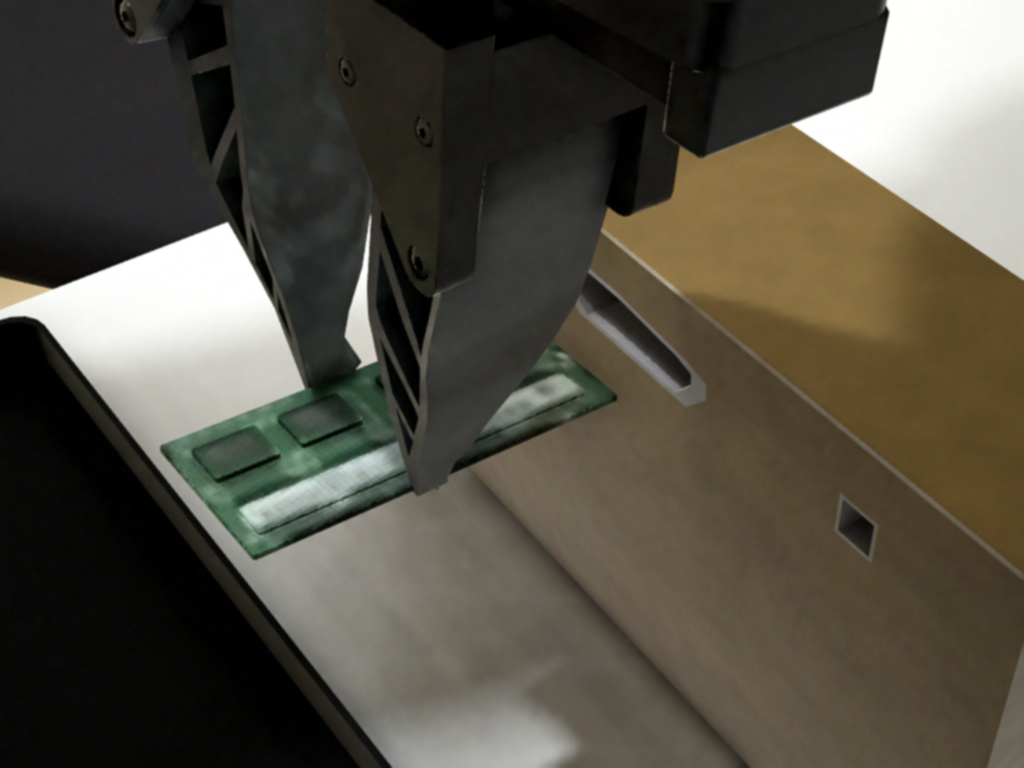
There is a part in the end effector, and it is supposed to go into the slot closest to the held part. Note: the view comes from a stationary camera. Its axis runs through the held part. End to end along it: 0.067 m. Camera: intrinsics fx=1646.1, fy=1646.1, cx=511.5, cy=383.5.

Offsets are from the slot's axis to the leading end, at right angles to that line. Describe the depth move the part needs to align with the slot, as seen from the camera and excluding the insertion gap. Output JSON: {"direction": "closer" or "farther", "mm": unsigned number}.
{"direction": "closer", "mm": 3.6}

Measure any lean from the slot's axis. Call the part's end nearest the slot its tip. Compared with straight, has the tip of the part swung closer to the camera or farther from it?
farther

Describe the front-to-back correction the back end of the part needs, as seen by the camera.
Leaning away from the camera

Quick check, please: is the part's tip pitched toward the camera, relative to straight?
No

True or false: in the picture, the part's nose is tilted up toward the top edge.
False

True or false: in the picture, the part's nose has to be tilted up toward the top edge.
True

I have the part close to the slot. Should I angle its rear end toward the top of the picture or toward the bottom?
Bottom
